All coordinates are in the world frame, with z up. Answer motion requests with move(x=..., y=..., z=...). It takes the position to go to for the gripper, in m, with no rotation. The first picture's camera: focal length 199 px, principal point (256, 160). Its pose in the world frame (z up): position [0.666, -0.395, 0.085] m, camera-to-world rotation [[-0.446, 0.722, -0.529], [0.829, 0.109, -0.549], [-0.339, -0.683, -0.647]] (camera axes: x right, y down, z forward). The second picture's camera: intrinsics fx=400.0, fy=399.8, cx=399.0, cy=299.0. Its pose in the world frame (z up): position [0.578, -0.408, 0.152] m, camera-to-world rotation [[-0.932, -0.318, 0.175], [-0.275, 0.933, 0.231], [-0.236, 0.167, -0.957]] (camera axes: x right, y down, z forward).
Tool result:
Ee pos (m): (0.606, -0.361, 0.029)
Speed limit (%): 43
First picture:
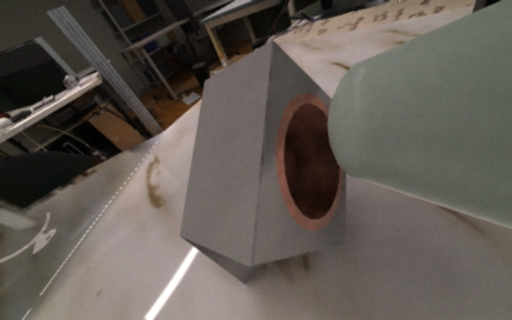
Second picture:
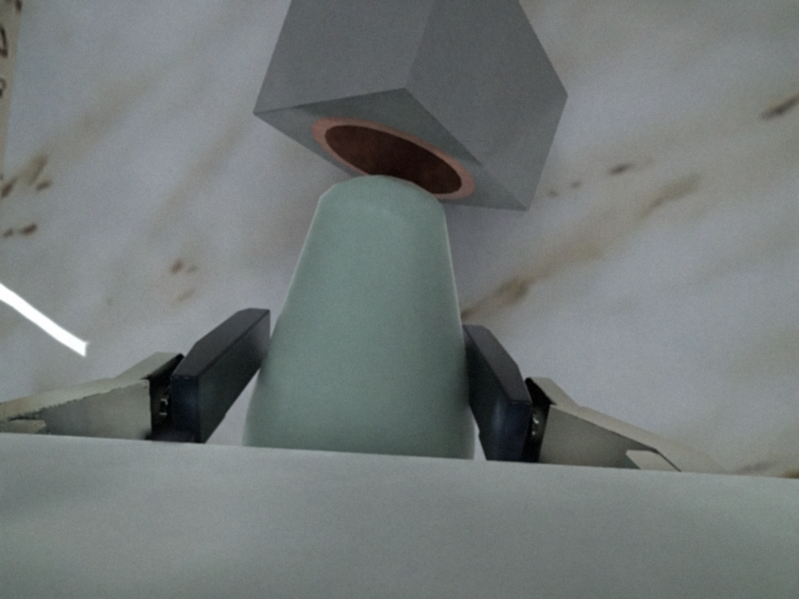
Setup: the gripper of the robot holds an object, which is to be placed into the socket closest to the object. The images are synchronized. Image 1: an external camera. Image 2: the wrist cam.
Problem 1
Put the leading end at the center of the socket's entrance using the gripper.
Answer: move(x=0.609, y=-0.366, z=0.014)

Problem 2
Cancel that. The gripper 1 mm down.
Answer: move(x=0.606, y=-0.361, z=0.028)
